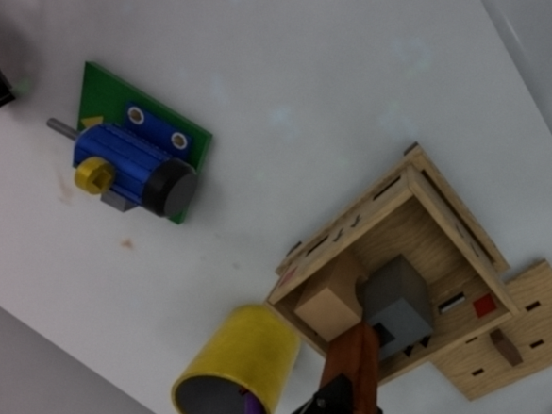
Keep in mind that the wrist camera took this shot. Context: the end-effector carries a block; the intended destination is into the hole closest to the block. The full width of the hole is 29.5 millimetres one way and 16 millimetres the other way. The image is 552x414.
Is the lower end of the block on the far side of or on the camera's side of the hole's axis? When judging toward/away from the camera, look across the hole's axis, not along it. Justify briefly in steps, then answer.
Leading end at [354, 338], hole at [369, 341]
Gap along the axis ≈ 1.1 mm
Pushed straight in, it lands at [354, 336]
Its miss has a component of 2.2 px towards the camera
Scale that way ≈ 1.24 px/mm
Offset = 2.2 / 1.24 = 1.8 mm
Answer: camera's side
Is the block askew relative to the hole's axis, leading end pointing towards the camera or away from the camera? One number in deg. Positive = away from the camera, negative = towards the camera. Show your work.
Leading end at [354, 338]
20 mm back along its center line: [351, 362]
If it were straight, that would be at [350, 362]
The difference has a component of 0.4 px towards the camera
At about 1.31 px/mm, that's 0.4 / 1.31 = 0.3 mm
Its back end leans asin(0.3 / 20) = 1° that way, so its leading end points away from the camera
Answer: 1
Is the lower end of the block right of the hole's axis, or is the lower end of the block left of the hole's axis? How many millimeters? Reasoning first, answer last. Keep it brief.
Leading end at [354, 338], hole at [369, 341]
Gap along the axis ≈ 1.1 mm
Pushed straight in, it lands at [354, 336]
Its miss has a component of 15.4 px left
Scale that way ≈ 1.63 px/mm
Offset = 15.4 / 1.63 = 9.4 mm
Answer: 9.4 mm left
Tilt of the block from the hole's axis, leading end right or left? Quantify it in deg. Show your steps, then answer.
Leading end at [354, 338]
20 mm back along its center line: [351, 362]
If it were straight, that would be at [350, 362]
The difference has a component of 0.8 px right
At about 1.81 px/mm, that's 0.8 / 1.81 = 0.4 mm
Its back end leans asin(0.4 / 20) = 1° that way, so its leading end points left
Answer: 1° left
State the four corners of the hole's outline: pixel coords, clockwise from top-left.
[343, 344], [379, 321], [396, 338], [360, 359]
